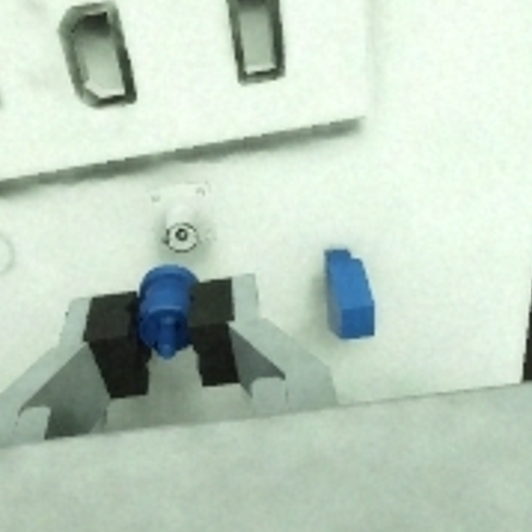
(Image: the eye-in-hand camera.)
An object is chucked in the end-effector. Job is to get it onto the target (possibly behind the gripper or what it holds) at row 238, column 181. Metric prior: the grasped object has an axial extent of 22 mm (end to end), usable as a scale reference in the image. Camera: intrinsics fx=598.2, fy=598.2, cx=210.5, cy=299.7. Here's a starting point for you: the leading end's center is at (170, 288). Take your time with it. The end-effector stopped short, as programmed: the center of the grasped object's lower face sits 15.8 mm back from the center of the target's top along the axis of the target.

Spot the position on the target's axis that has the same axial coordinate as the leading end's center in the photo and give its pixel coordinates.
(181, 266)
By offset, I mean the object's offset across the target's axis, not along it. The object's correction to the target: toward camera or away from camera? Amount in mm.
Toward camera, 6.1 mm.
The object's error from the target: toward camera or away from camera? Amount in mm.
Away from camera, 6.1 mm.
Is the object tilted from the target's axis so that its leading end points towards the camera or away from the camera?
Towards
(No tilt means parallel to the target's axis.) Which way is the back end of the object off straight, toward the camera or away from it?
Away from the camera, by 8°.
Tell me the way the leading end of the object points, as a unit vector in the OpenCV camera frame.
[-0.01, -0.62, 0.78]
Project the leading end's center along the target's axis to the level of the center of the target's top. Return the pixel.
(172, 259)
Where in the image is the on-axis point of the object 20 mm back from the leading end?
(167, 345)
